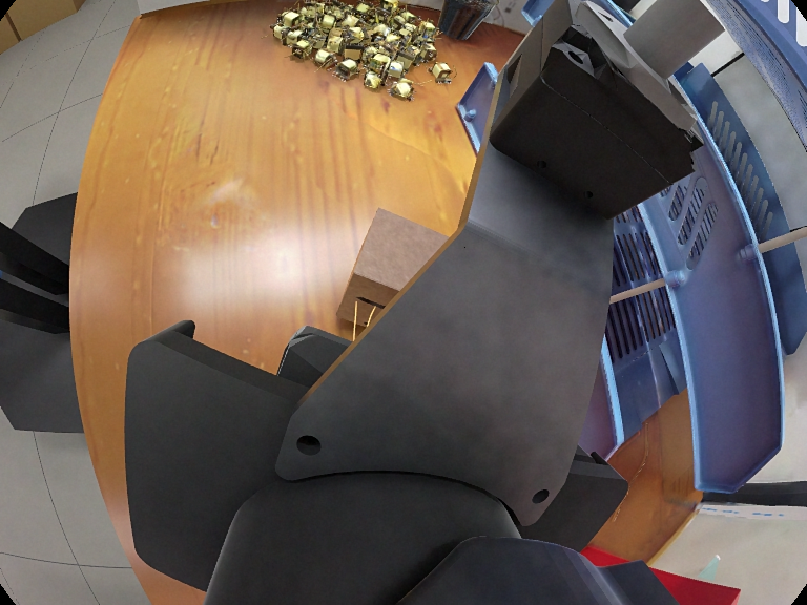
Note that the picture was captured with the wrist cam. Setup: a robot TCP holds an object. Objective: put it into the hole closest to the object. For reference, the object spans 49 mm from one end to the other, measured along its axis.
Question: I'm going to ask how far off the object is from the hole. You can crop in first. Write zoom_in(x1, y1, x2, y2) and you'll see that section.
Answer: zoom_in(310, 260, 420, 370)
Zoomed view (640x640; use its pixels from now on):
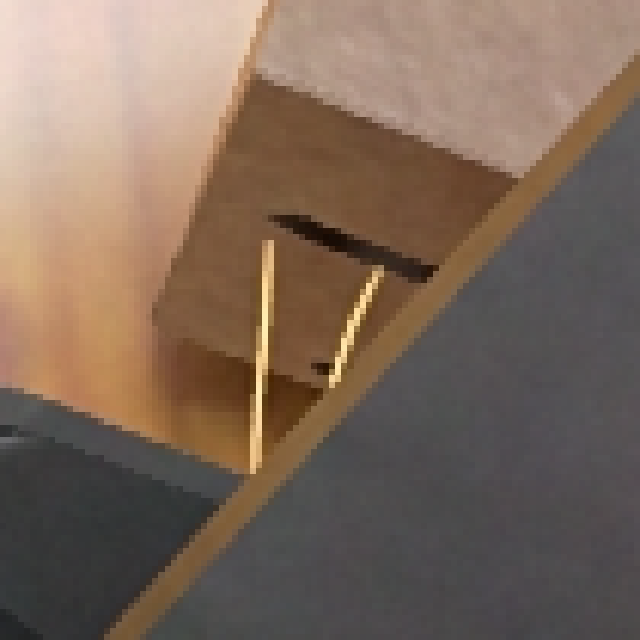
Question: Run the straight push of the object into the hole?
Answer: Not yet. Swing the object's tail end 6° away from the viewer, pivoting on its leading end. Then push it straight in.
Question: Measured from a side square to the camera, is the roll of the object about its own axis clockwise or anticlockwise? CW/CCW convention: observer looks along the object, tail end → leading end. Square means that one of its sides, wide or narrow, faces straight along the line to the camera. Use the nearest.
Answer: Anticlockwise
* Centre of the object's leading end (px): (391, 270)
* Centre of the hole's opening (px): (393, 262)
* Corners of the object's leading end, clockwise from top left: (271, 240), (512, 294), (511, 300), (271, 246)
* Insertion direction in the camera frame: [0.21, -0.83, 0.52]
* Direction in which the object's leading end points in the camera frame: [0.17, -0.78, 0.60]
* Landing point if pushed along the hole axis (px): (394, 260)
